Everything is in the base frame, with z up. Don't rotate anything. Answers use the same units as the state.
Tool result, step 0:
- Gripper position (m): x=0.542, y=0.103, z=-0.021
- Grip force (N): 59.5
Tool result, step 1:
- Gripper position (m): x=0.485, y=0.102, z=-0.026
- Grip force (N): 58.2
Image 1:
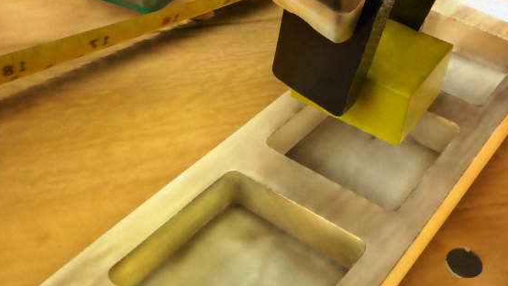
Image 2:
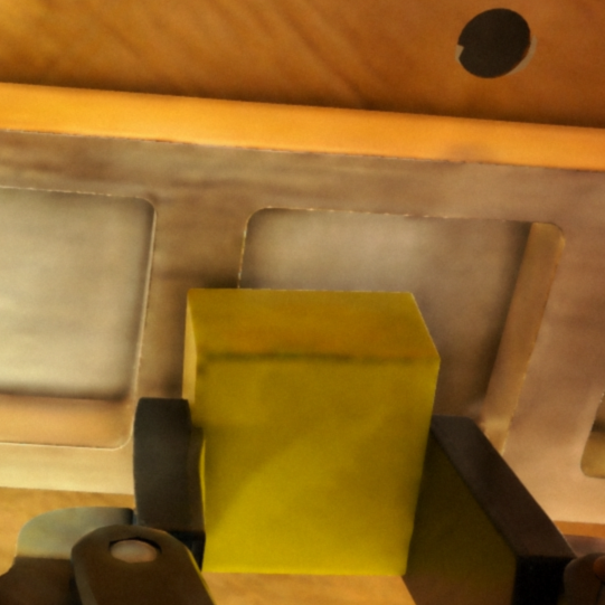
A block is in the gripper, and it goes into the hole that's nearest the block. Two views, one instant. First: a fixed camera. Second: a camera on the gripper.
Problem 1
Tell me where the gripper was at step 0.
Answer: x=0.542, y=0.103, z=-0.021
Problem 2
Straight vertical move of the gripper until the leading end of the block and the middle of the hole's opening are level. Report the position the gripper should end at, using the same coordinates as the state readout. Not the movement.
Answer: x=0.485, y=0.102, z=-0.029
